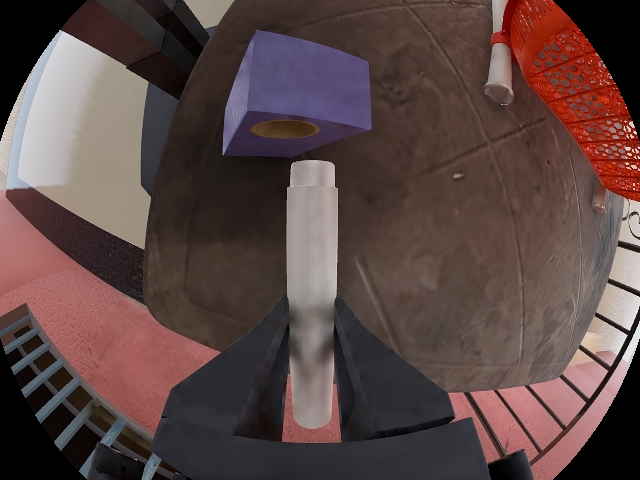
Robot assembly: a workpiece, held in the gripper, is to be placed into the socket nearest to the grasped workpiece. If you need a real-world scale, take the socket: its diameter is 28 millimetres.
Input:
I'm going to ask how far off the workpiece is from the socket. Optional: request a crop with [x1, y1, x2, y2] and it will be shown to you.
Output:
[170, 60, 470, 360]
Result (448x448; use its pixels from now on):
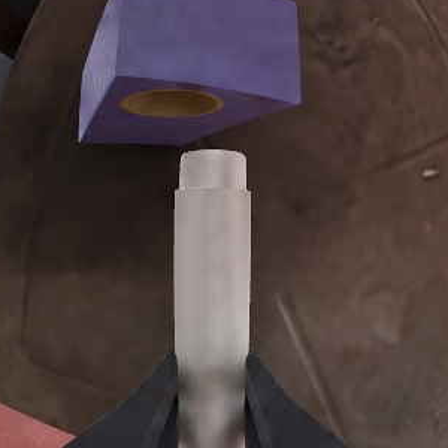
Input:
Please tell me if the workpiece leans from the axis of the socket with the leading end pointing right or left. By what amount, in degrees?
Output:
1° right
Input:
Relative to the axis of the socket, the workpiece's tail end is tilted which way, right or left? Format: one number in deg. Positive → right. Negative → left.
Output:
-1
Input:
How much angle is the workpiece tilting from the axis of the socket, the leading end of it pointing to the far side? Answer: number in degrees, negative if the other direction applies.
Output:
3
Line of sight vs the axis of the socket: 74°
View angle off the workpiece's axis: 80°
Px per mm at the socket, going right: 3.4
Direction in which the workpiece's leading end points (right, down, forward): [0.01, -0.99, -0.15]
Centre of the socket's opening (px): (171, 105)
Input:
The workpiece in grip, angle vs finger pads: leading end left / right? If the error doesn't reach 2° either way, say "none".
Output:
none
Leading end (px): (213, 155)
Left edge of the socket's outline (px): (124, 106)
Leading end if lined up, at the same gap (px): (170, 155)
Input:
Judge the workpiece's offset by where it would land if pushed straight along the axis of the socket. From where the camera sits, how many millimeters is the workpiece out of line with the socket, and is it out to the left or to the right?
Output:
12.5 mm, to the right
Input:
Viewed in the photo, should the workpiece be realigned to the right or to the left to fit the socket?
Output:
Left
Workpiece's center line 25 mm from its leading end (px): (212, 240)
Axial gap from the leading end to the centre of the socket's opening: 15.7 mm
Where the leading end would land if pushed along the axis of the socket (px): (213, 104)
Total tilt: 3°
